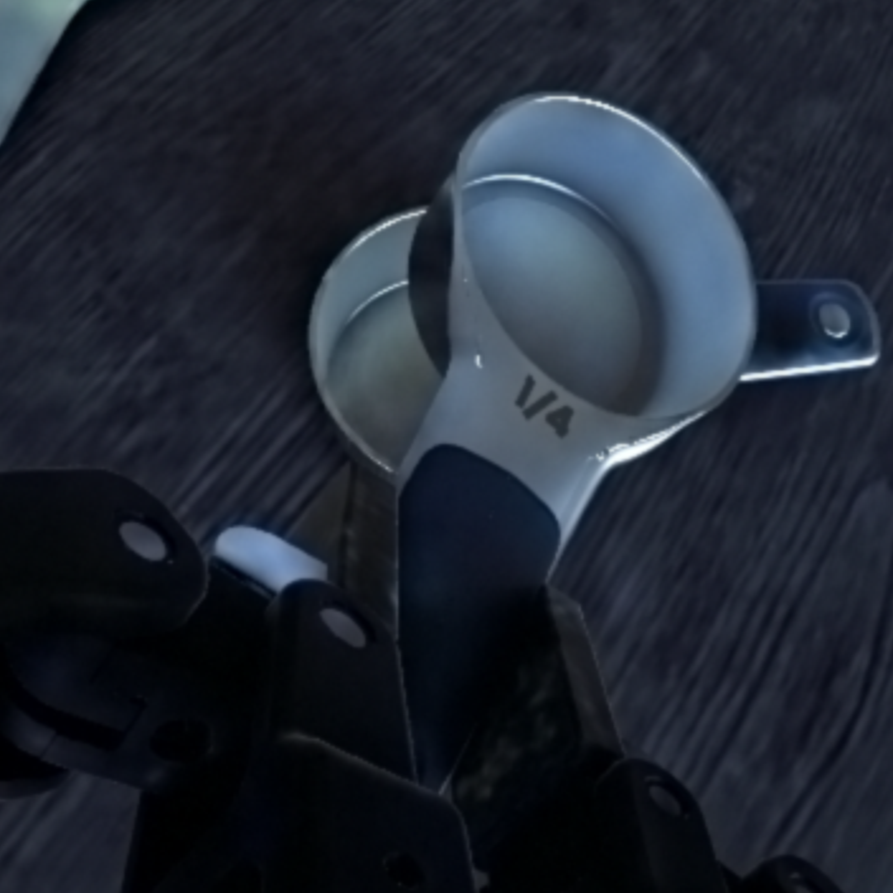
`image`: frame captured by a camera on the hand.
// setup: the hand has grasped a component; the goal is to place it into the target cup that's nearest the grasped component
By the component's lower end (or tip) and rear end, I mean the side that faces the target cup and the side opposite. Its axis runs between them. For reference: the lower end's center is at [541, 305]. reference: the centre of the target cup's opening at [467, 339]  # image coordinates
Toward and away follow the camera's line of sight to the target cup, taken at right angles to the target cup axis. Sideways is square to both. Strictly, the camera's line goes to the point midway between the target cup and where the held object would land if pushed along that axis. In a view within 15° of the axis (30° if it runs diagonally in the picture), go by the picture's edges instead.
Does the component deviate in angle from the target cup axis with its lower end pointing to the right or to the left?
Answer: Left
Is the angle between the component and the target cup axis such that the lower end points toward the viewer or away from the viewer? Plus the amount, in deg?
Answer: Toward, 7 deg
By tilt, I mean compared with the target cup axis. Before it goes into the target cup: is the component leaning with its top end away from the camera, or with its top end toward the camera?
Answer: away
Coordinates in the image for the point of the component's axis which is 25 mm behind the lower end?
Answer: [620, 246]
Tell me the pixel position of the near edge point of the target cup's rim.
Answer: [398, 467]
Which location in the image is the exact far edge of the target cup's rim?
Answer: [527, 227]
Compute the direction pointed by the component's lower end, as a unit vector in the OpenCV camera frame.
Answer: [-0.49, 0.41, 0.77]
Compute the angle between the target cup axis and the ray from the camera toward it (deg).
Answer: 25 deg
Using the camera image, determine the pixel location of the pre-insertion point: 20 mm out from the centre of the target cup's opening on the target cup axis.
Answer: [486, 298]
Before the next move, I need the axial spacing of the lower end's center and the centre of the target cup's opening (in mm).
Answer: 27.7 mm
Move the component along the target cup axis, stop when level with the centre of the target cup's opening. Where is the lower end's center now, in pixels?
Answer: [509, 361]
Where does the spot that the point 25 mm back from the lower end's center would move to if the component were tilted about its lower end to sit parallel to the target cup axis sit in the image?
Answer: [580, 239]
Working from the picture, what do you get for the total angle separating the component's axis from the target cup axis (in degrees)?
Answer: 17 deg
